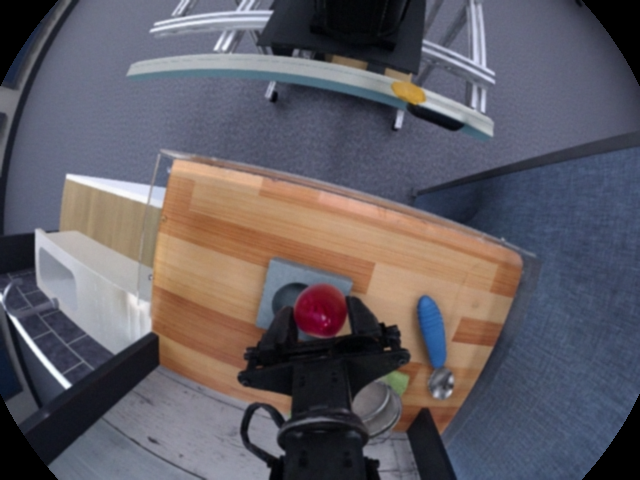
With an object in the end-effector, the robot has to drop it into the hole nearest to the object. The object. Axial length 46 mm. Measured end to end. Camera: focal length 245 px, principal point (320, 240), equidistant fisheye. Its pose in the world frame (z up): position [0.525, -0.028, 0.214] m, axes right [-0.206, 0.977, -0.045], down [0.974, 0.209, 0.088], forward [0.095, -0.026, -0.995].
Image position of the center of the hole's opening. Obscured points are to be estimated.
(296, 306)

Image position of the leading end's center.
(321, 307)

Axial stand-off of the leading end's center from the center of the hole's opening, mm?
5.5 mm

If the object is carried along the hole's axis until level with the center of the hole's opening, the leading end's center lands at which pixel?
(321, 305)

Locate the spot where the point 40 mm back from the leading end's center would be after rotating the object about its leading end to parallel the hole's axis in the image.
(318, 329)

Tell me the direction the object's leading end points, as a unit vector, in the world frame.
[0.10, 0.01, -1.00]

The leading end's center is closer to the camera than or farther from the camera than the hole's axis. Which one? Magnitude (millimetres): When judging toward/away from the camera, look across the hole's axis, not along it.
closer, 6.7 mm

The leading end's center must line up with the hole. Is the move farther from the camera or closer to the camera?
farther

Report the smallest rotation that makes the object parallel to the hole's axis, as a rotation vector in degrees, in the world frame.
[-1, 6, 0]

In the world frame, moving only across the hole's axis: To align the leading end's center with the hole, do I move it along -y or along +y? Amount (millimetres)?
-y, 20.2 mm

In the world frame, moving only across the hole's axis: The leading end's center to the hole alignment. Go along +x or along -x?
+x

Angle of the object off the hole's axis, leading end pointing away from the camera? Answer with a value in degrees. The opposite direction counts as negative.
6

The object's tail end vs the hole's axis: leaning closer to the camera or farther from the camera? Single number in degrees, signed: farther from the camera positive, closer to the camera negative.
-6
